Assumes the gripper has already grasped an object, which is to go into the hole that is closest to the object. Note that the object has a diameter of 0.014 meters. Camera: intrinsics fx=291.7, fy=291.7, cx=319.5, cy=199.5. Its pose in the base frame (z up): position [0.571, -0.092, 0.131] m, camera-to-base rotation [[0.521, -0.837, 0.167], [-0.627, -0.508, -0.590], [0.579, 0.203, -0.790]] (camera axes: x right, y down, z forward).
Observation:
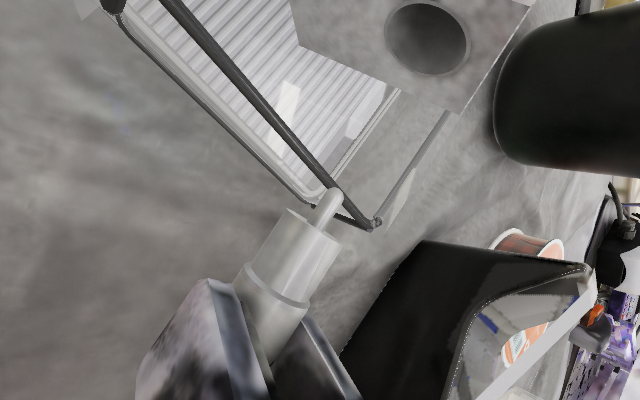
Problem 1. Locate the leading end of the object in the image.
[339, 188]
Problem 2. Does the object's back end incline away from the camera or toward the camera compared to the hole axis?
away
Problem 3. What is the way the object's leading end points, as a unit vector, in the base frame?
[0.99, 0.07, 0.12]
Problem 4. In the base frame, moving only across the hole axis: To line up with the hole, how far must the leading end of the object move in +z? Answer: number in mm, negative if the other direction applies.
-0.5
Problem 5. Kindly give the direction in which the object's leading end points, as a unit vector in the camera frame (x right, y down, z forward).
[0.54, -0.84, 0.03]
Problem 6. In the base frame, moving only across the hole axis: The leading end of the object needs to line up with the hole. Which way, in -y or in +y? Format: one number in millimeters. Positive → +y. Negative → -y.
0.6
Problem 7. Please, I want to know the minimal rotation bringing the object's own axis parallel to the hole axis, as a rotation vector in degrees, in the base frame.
[0, 7, -4]
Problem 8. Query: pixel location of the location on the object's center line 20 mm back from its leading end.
[279, 281]
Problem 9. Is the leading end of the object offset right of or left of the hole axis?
right
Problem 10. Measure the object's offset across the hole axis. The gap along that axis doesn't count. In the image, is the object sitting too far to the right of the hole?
Yes
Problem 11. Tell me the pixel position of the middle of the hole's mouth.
[424, 42]
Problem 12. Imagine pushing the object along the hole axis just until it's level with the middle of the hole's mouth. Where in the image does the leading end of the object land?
[427, 44]
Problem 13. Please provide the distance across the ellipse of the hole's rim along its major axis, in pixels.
83 px
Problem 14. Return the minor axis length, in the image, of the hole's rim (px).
67 px
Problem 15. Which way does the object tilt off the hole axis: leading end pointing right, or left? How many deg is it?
right, 1.2°
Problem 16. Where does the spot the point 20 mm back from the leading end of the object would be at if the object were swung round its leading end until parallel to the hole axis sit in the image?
[279, 285]
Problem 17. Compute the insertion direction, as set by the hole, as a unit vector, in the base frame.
[1.00, 0.00, 0.00]
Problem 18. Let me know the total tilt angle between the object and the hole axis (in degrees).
8.0°
